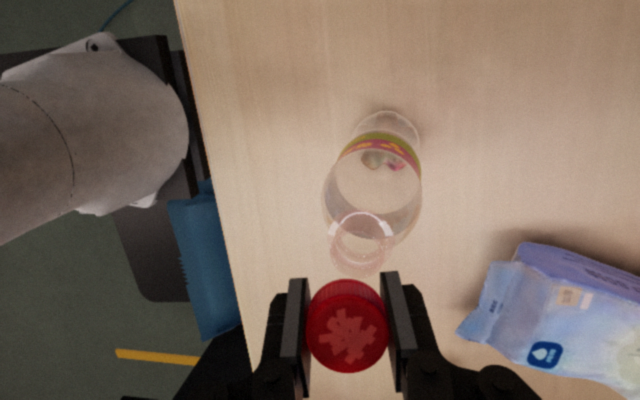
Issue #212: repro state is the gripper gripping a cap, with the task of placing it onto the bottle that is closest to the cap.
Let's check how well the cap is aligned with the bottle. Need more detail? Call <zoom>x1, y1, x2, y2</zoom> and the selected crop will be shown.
<zoom>260, 180, 480, 400</zoom>
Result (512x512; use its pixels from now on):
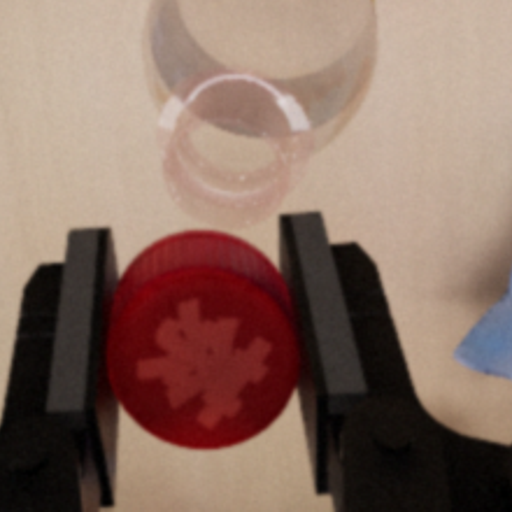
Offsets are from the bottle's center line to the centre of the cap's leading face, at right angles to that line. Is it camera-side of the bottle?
No.
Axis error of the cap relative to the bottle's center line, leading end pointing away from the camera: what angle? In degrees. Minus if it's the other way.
15.2
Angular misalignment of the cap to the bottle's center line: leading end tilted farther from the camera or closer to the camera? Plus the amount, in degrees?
15.2° farther
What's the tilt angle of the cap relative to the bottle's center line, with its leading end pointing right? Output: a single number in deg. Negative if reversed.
-6.3
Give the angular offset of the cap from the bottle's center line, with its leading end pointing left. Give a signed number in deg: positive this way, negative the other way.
6.3
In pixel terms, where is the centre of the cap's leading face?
[201, 315]
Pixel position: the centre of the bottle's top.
[224, 174]
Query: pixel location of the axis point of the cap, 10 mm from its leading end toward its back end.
[202, 342]
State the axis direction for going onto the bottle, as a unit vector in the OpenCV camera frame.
[0.20, -0.35, 0.91]
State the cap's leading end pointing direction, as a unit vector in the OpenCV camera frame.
[0.05, -0.13, 0.99]
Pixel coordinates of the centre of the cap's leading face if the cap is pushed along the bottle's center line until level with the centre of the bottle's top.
[226, 206]
